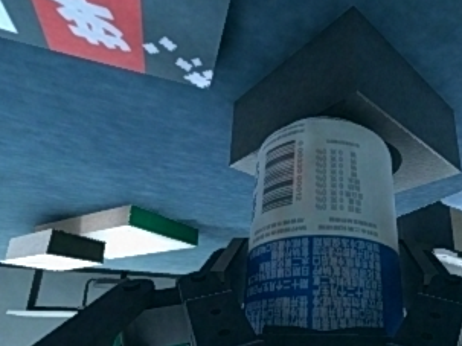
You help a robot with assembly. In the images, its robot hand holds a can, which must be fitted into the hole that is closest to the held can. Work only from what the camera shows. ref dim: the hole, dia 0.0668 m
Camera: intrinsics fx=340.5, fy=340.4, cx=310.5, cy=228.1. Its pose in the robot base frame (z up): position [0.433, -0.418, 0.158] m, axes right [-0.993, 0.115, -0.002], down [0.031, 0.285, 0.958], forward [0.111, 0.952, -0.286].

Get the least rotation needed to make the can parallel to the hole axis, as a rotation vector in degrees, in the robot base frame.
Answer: [-6, 0, 0]
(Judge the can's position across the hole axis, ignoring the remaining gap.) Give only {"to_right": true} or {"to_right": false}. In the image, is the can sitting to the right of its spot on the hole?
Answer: {"to_right": false}
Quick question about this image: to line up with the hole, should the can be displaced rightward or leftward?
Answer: It should be displaced rightward.
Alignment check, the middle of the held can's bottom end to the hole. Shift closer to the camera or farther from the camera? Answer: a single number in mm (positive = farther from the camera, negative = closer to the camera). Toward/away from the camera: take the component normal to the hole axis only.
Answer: 29.6
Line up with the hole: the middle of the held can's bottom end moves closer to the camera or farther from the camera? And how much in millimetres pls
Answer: Farther, 29.6 mm
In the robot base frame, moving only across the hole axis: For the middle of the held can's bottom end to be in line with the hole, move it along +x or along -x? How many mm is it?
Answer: -x, 8.7 mm
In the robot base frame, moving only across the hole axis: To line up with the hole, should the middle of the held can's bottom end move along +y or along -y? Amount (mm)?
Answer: +y, 29.9 mm
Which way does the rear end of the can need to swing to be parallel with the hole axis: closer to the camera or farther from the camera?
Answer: Farther
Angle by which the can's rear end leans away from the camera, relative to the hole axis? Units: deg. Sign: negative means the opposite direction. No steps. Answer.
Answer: -5.6
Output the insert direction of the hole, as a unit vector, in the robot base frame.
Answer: [0.00, 0.00, -1.00]
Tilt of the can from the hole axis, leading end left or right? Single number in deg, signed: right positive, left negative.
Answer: 0.5
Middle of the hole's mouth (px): (342, 166)
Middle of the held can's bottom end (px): (323, 149)
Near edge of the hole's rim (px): (343, 135)
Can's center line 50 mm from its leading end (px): (323, 244)
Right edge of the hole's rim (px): (401, 164)
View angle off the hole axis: 63.2 deg
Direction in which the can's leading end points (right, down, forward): [0.02, -0.93, 0.38]
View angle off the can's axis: 54.7 deg
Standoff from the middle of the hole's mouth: 5.1 mm
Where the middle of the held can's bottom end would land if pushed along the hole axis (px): (323, 140)
